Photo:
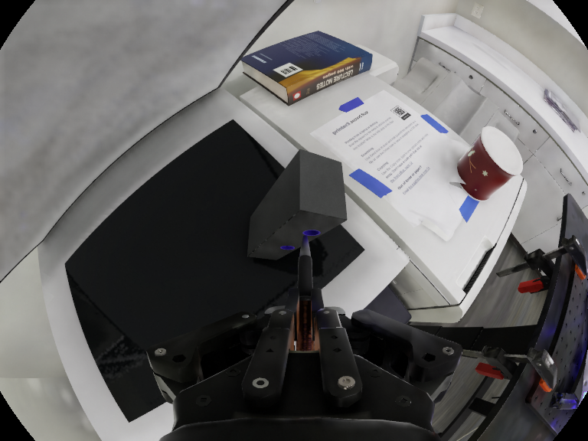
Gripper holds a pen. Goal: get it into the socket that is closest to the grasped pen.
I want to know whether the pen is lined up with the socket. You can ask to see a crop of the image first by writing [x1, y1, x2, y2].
[260, 200, 360, 300]
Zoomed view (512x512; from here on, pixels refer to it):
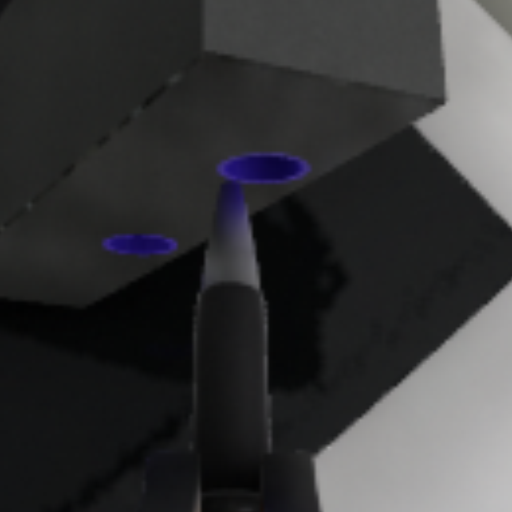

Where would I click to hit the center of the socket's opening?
(263, 168)

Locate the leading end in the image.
(230, 186)

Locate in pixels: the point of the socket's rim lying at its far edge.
(263, 181)

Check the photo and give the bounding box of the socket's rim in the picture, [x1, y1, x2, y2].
[224, 155, 302, 181]

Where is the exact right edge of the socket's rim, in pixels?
(303, 168)

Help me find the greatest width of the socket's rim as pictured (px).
78

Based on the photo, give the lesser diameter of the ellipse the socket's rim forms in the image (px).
25

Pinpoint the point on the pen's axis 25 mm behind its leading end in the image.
(230, 332)

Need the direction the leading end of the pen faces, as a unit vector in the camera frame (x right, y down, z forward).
[0.02, -0.83, 0.56]

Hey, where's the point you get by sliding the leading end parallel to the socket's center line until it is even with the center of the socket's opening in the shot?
(230, 172)

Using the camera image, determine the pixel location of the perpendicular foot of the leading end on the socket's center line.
(264, 182)

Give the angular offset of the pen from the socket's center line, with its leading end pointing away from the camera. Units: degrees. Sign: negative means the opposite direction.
+11

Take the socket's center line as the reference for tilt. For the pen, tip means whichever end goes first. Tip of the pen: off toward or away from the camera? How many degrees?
Away, 11°

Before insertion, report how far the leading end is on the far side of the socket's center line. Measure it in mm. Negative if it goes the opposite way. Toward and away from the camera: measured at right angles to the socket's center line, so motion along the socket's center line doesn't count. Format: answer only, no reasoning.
+1.8

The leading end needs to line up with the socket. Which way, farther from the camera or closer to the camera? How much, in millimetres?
1.8 mm closer
